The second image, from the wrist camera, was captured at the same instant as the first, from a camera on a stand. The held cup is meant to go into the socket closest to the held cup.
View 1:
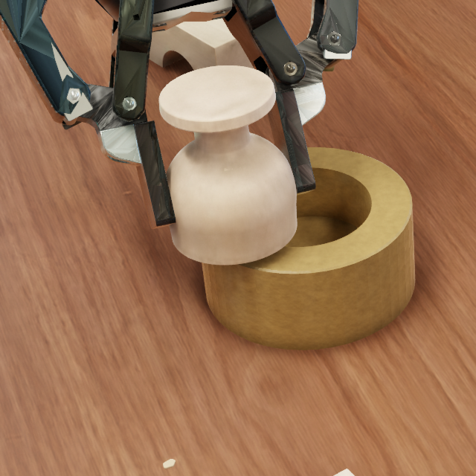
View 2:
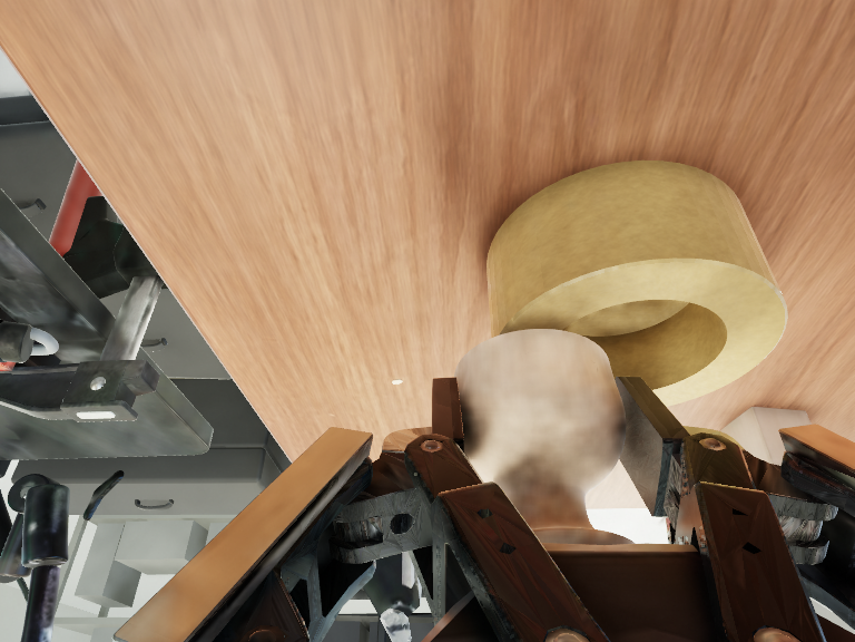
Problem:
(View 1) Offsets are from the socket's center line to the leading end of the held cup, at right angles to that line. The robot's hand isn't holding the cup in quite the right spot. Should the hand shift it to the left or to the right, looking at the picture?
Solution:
It should shift it to the right.
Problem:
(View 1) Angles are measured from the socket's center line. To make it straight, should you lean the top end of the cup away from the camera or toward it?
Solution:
toward
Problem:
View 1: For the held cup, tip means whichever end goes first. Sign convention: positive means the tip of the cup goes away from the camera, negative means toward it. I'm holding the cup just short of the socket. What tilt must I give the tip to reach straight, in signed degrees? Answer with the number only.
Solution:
3
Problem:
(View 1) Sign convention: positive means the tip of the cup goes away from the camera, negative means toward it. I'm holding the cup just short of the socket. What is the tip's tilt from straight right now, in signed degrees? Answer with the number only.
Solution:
-3
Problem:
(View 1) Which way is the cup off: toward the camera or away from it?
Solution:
Toward the camera, 14 mm.
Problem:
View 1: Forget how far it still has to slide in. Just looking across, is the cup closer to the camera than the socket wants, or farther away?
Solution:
closer
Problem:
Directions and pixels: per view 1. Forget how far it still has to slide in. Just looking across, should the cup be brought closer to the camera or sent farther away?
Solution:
farther away
